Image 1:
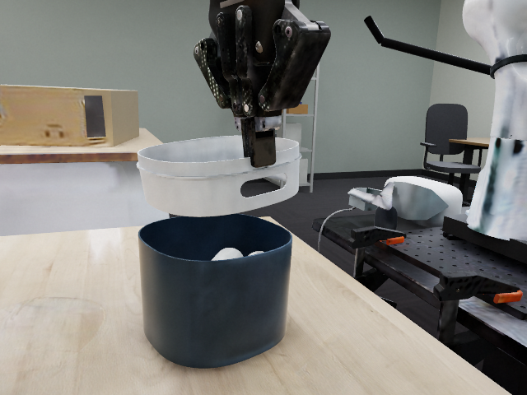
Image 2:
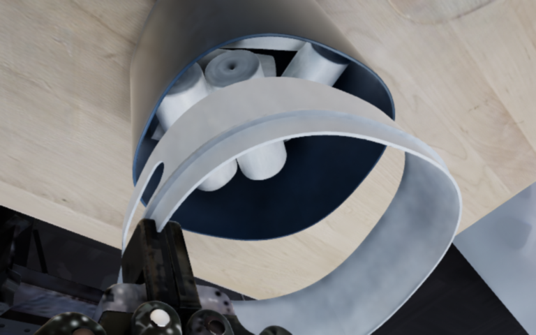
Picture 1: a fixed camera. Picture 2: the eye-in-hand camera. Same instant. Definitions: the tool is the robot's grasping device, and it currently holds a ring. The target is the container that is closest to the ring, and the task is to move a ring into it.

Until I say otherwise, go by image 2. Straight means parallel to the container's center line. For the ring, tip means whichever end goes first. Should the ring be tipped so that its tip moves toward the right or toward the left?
Its tip should move toward the right.
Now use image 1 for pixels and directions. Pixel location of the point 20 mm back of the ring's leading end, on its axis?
[220, 170]
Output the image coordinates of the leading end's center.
[221, 192]
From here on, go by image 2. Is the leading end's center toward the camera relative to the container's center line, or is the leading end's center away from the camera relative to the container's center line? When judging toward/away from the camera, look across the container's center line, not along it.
Toward
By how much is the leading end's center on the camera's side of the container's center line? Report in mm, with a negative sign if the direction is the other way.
6.2
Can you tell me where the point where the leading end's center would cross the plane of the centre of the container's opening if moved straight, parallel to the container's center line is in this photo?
[252, 152]
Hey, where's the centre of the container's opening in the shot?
[267, 156]
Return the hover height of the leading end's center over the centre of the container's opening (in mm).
41.0
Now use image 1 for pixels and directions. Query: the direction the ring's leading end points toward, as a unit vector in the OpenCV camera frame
[0.05, 0.96, 0.28]
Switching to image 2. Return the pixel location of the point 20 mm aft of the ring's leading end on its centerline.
[286, 240]
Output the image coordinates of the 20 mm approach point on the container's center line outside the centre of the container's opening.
[277, 181]
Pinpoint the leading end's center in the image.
[271, 209]
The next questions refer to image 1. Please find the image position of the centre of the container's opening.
[215, 233]
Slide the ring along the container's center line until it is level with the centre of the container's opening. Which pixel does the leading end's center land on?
[221, 235]
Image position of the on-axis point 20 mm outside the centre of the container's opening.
[215, 212]
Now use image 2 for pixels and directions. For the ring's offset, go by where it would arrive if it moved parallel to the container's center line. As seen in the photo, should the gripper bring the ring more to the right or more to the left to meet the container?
It should bring it more to the right.
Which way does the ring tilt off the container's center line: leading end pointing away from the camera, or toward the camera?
Away
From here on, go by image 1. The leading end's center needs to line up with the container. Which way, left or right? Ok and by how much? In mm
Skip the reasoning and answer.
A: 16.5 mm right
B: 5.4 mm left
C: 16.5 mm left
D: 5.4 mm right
B
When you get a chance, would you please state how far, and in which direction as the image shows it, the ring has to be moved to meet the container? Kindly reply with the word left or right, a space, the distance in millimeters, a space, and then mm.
left 5.4 mm
